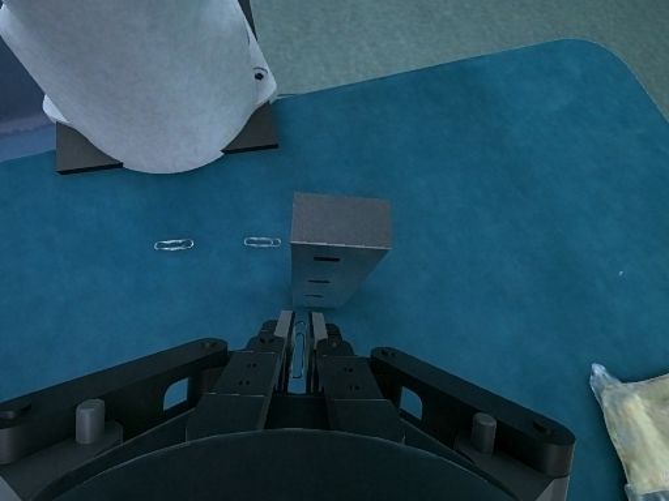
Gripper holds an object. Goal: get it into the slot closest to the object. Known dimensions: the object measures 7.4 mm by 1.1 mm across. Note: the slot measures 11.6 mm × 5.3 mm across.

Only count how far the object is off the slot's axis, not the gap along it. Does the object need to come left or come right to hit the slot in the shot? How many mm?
Right, 8 mm
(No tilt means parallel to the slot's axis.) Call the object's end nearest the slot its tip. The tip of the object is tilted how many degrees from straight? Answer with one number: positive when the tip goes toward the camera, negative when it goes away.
-15°
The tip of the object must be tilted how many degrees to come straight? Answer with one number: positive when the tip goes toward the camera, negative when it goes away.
+15°
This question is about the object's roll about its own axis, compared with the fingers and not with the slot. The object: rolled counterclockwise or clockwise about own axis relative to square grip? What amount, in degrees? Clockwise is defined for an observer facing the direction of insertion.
Unclear from this view: somewhere between 14 deg clockwise and 27 deg counterclockwise. I'd look again from closer, or from another side.
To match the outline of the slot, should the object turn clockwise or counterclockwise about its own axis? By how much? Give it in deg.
Unclear from this view: somewhere between 5 deg clockwise and 36 deg counterclockwise. A closer look or another angle would help.
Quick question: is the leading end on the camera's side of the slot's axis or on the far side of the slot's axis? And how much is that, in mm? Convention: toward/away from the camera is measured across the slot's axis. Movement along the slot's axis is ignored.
Hard to tell from this view: probably between 10 mm to the camera's side and 4 mm to the far side. I'd look again from closer, or from another side.
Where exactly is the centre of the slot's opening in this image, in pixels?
(319, 281)
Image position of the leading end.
(301, 321)
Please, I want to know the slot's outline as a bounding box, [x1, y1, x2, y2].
[307, 279, 330, 283]
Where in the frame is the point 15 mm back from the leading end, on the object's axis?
(299, 351)
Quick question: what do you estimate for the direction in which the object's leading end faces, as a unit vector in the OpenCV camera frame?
[0.01, -0.84, 0.54]
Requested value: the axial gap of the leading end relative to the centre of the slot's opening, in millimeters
21
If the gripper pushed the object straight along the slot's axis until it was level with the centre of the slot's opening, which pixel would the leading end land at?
(303, 280)
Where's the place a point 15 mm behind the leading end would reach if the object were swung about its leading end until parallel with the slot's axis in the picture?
(299, 352)
